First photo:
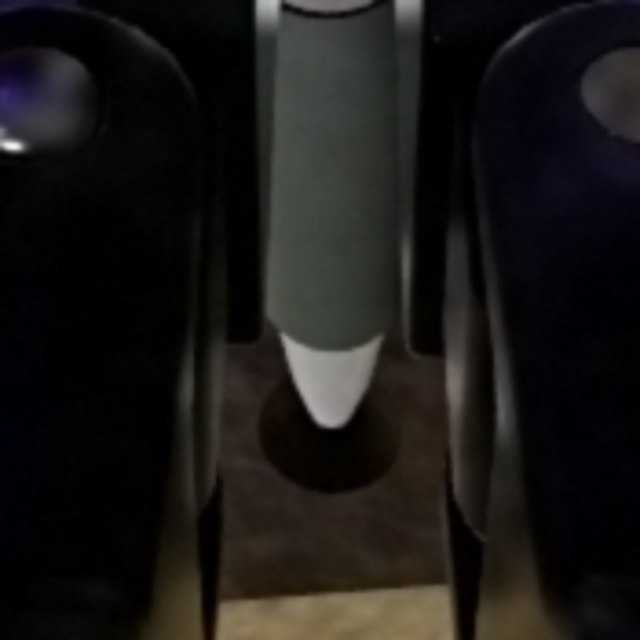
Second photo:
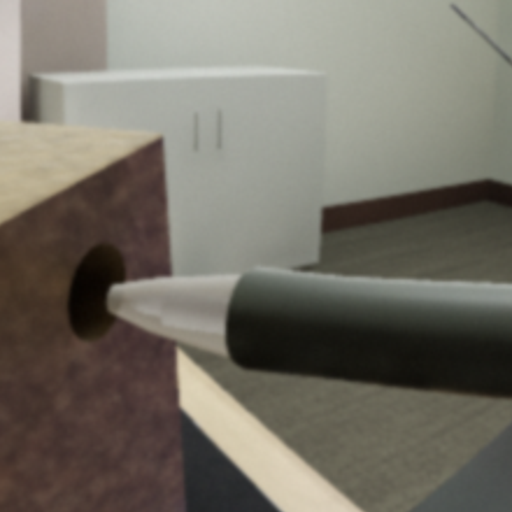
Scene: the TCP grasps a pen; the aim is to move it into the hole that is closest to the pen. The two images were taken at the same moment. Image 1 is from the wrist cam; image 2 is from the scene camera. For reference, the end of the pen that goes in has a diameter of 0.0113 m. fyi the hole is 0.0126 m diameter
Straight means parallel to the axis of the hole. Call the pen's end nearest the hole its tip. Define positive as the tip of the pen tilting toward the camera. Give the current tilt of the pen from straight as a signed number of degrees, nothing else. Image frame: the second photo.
-2
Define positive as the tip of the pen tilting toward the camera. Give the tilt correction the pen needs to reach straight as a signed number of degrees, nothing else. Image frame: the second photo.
2
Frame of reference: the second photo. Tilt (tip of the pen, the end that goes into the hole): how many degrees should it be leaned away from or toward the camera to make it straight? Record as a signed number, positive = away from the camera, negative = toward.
-2°
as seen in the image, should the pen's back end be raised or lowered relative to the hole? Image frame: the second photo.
it should be lowered.
